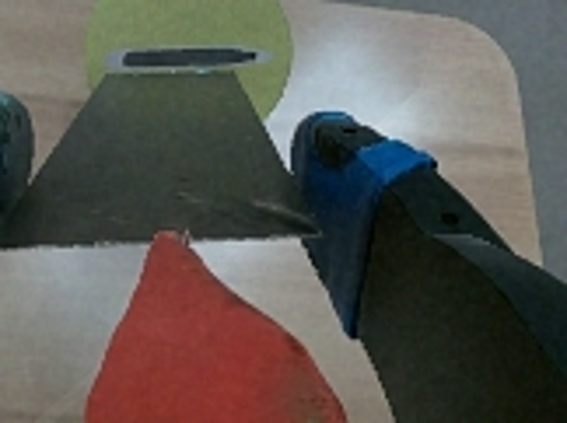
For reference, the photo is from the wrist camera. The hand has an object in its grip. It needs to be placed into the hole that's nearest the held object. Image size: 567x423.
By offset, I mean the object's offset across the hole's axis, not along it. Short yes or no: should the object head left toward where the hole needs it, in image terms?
No
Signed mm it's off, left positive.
7.6 mm
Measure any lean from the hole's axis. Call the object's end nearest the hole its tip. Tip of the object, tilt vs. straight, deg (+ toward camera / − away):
-8°
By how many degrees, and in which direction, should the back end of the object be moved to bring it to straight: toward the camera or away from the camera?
8°, away from the camera
